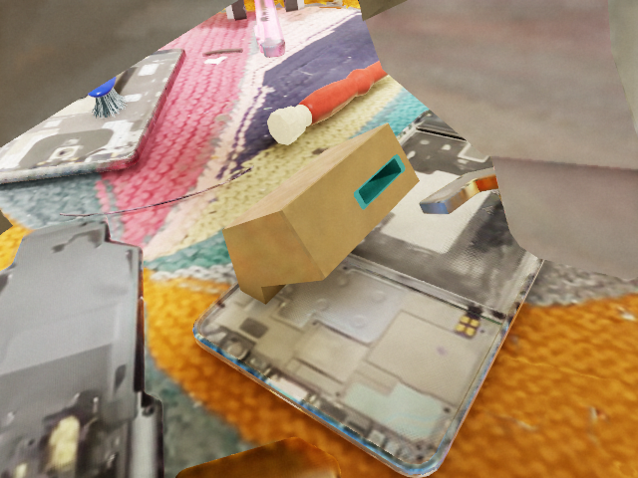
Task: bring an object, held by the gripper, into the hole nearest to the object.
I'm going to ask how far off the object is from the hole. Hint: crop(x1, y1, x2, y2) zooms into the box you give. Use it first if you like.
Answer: crop(300, 100, 540, 340)
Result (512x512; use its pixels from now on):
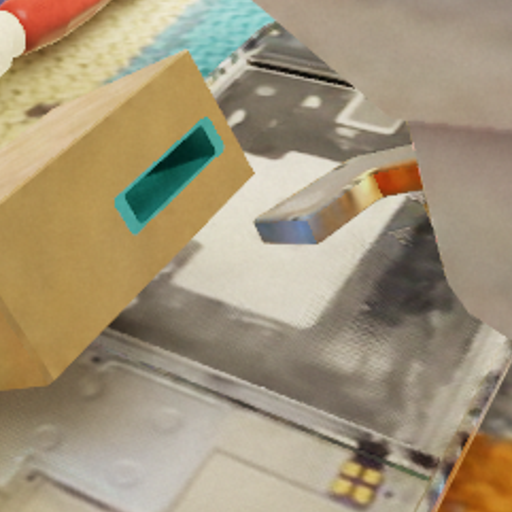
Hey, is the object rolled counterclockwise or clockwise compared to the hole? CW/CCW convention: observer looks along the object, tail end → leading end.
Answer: clockwise
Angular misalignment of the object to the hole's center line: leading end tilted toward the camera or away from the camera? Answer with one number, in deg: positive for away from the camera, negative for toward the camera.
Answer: 12
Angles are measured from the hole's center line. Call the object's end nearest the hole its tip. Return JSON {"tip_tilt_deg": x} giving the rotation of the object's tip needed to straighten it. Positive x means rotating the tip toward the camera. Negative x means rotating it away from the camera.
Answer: {"tip_tilt_deg": 12}
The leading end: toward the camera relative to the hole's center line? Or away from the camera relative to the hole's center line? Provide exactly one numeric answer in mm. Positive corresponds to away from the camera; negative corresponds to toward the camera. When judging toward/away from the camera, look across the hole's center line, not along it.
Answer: -5.1
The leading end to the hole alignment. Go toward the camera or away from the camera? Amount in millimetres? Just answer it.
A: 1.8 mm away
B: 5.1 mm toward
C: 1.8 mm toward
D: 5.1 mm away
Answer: D
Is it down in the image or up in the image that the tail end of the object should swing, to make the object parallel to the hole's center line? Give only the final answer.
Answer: up
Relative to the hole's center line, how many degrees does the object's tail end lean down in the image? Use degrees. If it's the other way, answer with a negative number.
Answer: 3
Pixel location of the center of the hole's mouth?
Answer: (172, 172)
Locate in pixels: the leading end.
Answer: (298, 203)
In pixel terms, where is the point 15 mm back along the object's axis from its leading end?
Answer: (405, 185)
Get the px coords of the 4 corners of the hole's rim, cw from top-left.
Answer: (123, 195), (201, 124), (216, 152), (140, 225)
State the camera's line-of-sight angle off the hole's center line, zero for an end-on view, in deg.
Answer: 48°
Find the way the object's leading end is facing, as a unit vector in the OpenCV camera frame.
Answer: [-0.46, 0.03, 0.89]
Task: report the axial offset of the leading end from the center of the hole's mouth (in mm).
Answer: 21.0 mm
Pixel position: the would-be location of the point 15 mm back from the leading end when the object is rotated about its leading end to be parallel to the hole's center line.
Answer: (423, 171)
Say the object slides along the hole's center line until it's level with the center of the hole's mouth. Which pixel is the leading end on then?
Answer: (161, 238)
